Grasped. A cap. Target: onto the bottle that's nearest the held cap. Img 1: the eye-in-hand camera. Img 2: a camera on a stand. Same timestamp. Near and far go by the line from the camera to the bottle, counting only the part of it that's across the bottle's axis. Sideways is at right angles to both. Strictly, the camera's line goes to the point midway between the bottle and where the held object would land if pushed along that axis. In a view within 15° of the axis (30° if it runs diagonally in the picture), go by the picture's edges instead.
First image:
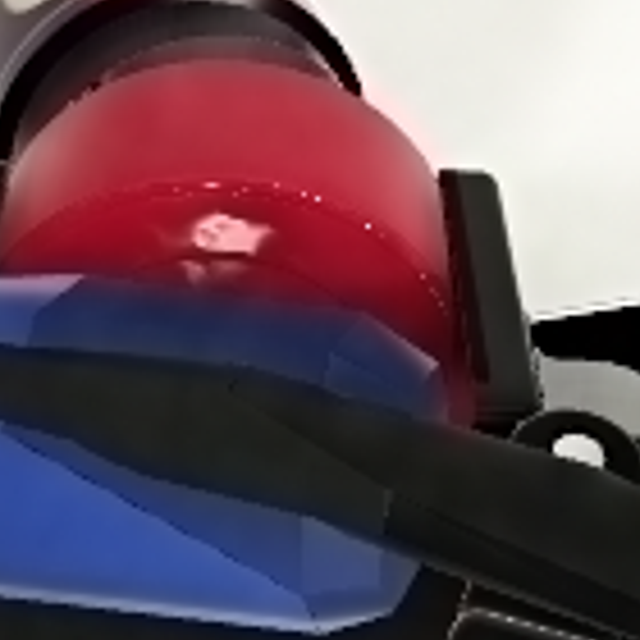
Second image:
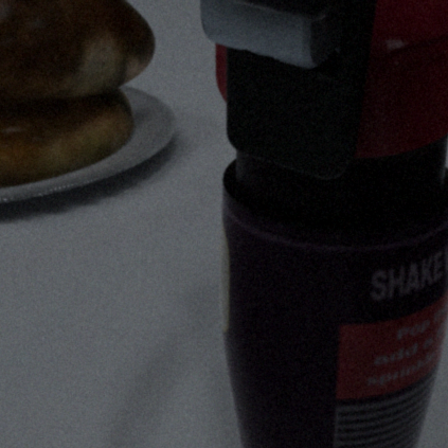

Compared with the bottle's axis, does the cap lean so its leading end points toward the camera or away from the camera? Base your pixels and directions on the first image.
toward
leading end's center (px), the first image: [226, 246]
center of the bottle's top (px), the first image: [205, 203]
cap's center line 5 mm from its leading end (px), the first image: [224, 276]
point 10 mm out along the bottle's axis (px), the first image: [226, 246]
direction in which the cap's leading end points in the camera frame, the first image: [-0.01, -0.51, 0.86]
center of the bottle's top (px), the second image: [341, 124]
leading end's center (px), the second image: [344, 75]
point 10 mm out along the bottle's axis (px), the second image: [343, 75]
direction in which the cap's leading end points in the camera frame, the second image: [-0.03, 0.70, 0.71]
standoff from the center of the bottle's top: 10.0 mm
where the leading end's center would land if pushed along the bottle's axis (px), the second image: [342, 124]
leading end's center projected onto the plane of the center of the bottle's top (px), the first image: [205, 204]
